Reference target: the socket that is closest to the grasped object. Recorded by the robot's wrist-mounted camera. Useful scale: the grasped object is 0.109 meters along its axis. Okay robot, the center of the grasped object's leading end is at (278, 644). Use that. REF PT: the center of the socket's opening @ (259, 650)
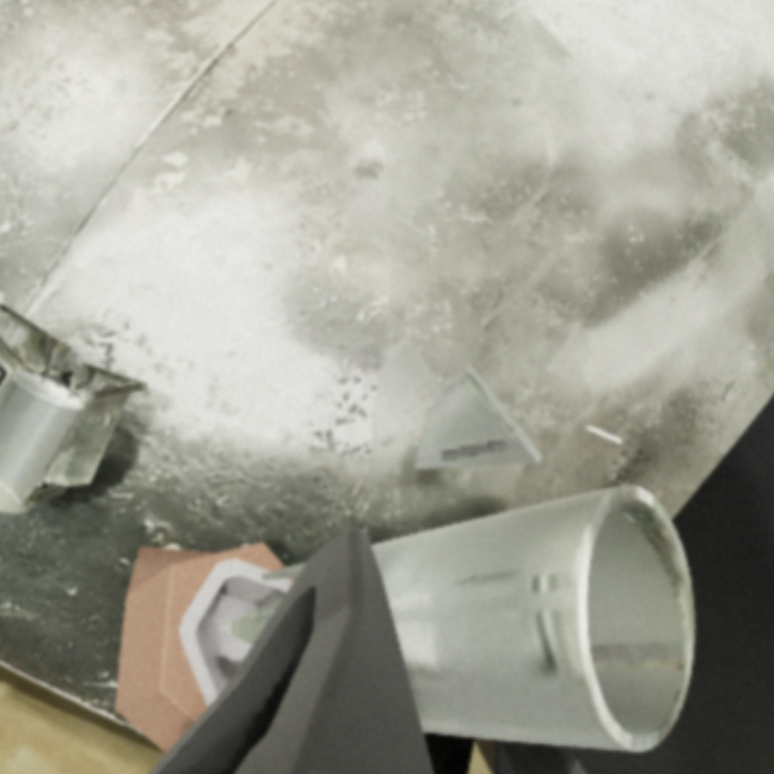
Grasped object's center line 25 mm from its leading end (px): (329, 640)
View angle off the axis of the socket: 41°
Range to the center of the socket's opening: 18.5 cm
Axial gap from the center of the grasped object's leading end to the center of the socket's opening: 8.1 mm
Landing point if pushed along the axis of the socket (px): (260, 651)

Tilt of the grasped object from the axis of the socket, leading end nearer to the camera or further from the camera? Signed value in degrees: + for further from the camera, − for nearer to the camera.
+15

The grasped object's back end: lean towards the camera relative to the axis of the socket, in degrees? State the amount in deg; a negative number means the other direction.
+15

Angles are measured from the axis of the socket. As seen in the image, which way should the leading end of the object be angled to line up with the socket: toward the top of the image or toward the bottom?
bottom
